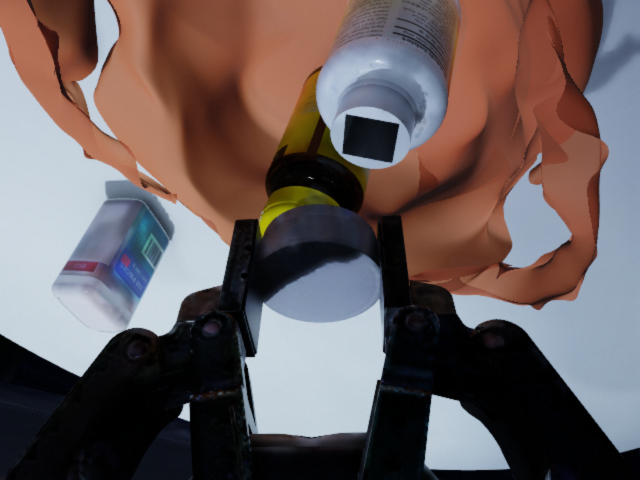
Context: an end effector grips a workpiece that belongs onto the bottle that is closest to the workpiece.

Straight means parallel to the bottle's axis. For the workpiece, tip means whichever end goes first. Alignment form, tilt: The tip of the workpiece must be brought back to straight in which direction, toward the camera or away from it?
The tip must be brought back 7° toward the camera.
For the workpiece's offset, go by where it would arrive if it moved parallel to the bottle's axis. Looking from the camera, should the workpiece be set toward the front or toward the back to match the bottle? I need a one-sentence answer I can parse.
It should be set toward the back.
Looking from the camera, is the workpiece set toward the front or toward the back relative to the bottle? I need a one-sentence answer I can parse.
It is set toward the front.
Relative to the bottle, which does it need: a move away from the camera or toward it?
away
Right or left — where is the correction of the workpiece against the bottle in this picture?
Right
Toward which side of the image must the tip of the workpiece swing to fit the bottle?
Right
